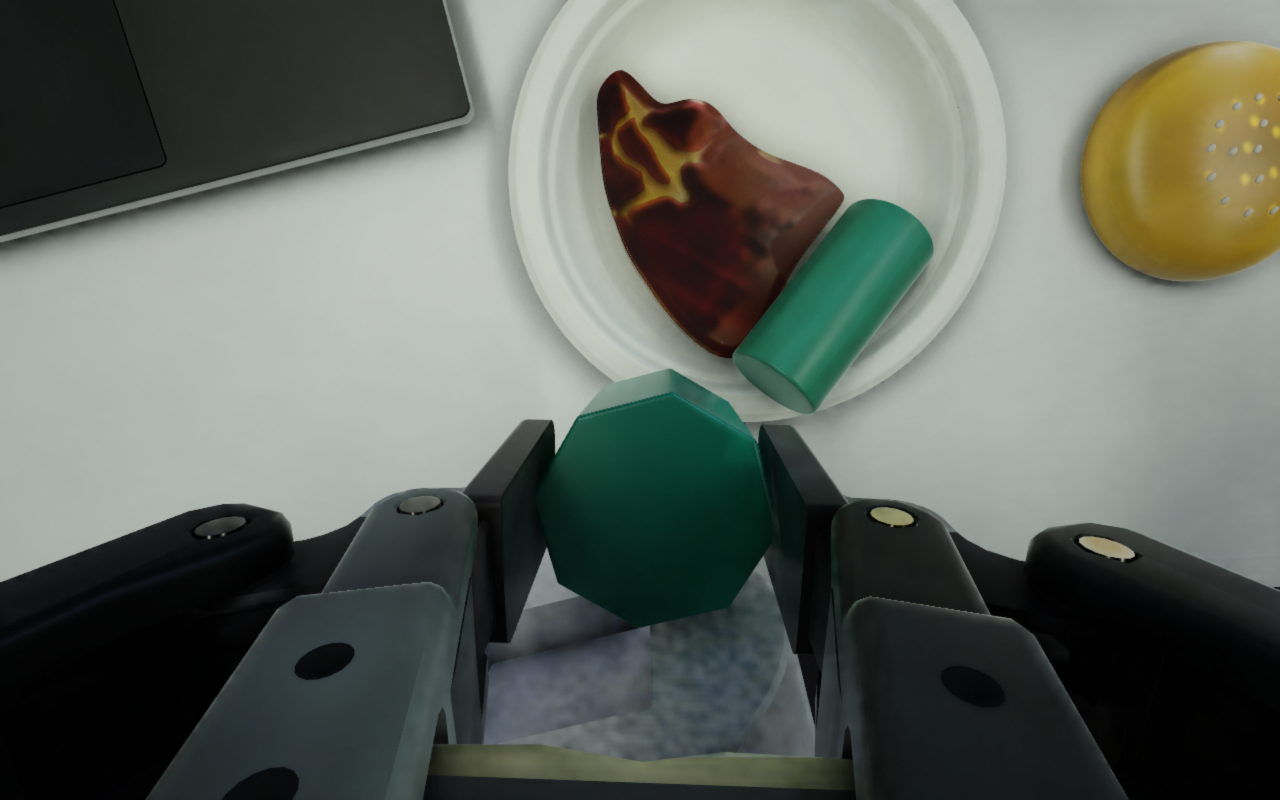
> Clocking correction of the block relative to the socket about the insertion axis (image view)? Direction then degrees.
CCW 2 deg

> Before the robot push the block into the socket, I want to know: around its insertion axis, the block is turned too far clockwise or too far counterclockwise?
Too far clockwise

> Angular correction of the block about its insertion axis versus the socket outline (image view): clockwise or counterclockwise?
counterclockwise

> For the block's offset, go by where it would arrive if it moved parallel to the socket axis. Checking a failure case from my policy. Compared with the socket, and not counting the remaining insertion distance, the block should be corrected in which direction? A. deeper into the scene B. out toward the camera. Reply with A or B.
B

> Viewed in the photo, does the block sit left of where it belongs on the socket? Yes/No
No
